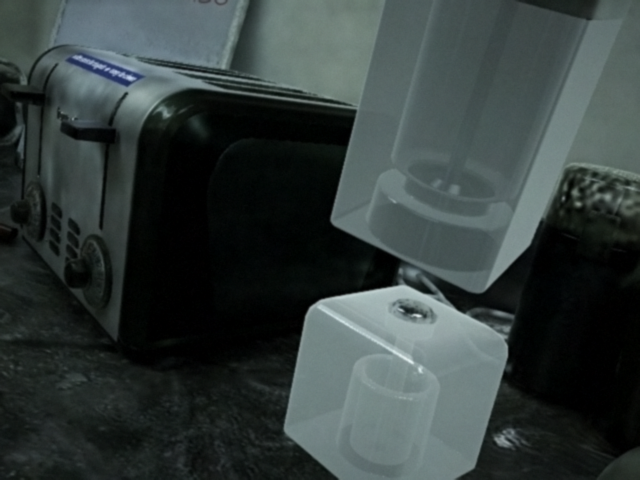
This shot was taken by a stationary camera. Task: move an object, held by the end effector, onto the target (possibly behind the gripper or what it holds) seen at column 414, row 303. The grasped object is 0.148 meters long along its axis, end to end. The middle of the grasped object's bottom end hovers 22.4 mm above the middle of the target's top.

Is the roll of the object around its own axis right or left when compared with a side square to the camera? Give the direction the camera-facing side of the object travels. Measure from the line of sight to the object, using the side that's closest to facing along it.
left

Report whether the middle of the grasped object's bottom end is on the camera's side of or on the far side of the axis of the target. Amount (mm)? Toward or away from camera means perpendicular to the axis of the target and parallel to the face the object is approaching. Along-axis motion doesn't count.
camera's side, 0.4 mm

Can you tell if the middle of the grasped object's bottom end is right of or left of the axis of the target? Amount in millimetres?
right, 0.5 mm

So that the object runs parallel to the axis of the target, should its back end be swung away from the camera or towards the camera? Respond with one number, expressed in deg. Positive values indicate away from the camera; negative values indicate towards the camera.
10

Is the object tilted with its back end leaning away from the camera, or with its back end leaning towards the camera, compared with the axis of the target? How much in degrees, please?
towards, 10°

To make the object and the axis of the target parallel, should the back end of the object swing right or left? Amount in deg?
left, 4°

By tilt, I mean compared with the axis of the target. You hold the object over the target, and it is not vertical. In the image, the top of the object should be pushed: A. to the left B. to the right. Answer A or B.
A
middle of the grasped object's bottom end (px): (433, 234)
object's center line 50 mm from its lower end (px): (489, 66)
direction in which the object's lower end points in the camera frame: [-0.21, 0.87, 0.45]
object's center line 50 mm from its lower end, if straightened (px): (476, 61)
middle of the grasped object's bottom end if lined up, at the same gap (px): (431, 234)
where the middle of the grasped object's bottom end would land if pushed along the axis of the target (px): (416, 304)
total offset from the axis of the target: 0.7 mm
